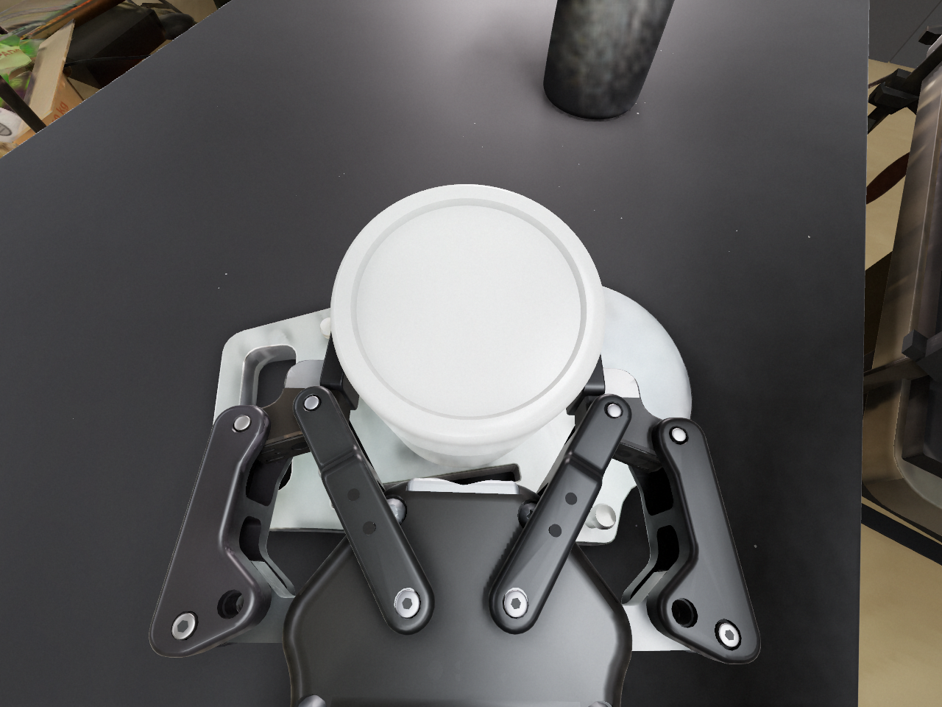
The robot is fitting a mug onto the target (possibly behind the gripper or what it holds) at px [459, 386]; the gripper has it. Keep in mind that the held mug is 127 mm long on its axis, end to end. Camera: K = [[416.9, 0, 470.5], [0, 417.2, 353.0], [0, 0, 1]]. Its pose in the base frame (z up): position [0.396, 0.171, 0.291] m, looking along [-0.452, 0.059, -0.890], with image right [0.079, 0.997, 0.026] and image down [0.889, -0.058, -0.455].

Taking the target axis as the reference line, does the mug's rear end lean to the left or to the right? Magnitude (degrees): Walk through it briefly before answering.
Leading end at (461,386)
50 mm back along its center line: (463,366)
If it were straight, that would be at (462,342)
The difference has a component of 1.2 px to the right
At about 2.33 px/mm, that's 1.2 / 2.33 = 0.5 mm
Its rear end leans asin(0.5 / 50) = 1° that way, so its leading end points to the left
Final answer: Right, 1°
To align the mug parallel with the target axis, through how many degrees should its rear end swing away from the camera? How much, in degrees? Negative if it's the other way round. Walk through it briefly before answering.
If it were straight, the mug would be seen about 23° from end-on
It's seen about 10° from end-on
Its rear end leans 23 - 10 = 13° nearer to the camera, so its leading end points further from the camera
Final answer: +13
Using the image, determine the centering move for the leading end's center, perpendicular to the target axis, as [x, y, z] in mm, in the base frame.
[-8.2, -0.8, 0.0]
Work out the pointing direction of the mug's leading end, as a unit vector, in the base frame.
[-0.23, 0.01, -0.97]
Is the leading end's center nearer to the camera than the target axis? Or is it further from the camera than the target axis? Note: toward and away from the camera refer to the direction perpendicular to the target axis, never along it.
Nearer
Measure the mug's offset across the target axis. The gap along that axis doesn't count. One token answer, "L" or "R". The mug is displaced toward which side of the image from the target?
R
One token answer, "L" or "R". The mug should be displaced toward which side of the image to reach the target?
L
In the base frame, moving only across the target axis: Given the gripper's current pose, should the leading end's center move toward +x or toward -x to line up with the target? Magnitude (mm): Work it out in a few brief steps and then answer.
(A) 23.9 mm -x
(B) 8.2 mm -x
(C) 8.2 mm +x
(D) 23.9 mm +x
Move to the right ≈ -1.4 mm, along [0.08, 1.00, 0.00]
Move further from the camera ≈ 8.1 mm, along [-1.00, 0.08, 0.00]
x: -1.4 × 0.08 + 8.1 × -1.0 = -8.2 mm
Final answer: B
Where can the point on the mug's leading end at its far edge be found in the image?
(462,312)
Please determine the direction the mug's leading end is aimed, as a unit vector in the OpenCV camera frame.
[-0.04, 0.24, 0.97]
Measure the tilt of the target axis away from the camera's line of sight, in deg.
22°
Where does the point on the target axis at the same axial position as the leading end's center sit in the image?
(459,372)
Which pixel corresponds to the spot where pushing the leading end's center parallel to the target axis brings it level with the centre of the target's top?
(461,399)
